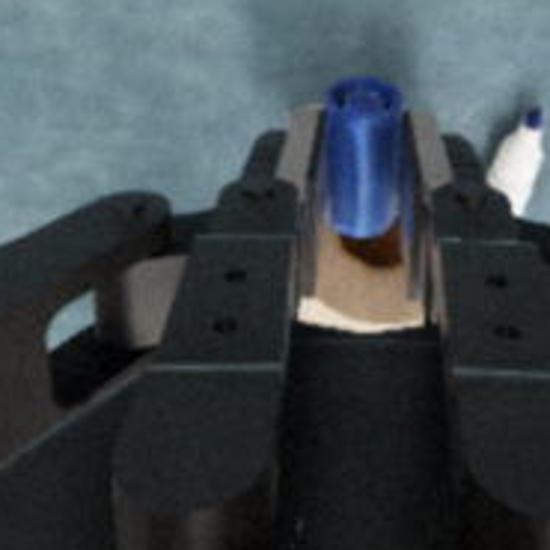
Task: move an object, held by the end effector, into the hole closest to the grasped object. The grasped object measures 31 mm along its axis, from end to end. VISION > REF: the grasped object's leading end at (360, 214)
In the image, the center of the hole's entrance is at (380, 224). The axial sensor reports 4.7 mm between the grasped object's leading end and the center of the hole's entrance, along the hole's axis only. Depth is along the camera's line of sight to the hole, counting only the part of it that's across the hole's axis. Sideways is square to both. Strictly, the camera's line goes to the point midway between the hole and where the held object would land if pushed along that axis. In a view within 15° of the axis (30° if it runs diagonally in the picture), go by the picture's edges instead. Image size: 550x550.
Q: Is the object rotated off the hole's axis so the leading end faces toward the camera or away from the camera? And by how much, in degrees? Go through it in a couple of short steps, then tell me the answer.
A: Leading end at (360, 214)
30 mm back along its center line: (363, 100)
If it were straight, that would be at (384, 150)
The difference has a component of 47.7 px away from the camera
At about 4.37 px/mm, that's 47.7 / 4.37 = 10.9 mm
Its back end leans asin(10.9 / 30) = 21° that way, so its leading end points toward the camera
Answer: 21° toward
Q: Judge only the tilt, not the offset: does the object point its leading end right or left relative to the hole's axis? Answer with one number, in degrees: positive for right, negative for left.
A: 15
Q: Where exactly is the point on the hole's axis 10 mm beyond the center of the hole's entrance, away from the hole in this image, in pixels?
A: (388, 206)
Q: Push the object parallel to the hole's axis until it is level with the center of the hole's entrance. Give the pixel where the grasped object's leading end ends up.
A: (357, 223)
